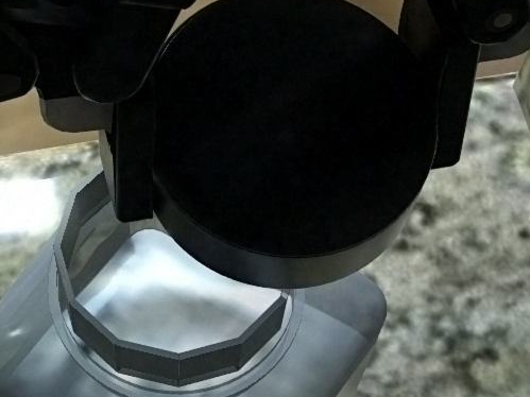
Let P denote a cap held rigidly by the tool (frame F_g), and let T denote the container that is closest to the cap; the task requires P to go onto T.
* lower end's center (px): (279, 157)
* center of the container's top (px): (176, 244)
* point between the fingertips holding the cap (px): (275, 169)
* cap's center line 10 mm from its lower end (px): (285, 135)
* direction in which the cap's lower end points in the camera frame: [0.00, 0.37, 0.93]
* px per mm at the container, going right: 5.0
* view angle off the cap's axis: 25°
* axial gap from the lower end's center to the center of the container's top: 12.2 mm
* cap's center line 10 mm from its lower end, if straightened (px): (283, 132)
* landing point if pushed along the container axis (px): (275, 186)
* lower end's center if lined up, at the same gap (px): (177, 217)

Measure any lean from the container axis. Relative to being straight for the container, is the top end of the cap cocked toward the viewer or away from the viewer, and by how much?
Toward the viewer, 4°

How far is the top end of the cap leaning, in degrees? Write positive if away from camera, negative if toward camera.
-4°

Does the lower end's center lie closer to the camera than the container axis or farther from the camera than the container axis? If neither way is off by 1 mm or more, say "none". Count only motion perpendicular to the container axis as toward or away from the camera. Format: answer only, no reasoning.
farther

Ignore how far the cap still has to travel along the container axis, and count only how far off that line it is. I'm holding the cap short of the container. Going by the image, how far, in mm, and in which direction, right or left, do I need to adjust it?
18.8 mm, left

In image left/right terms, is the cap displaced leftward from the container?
No

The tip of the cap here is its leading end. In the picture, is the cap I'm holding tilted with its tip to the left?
Yes

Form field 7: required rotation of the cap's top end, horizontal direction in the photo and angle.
Left, 2°
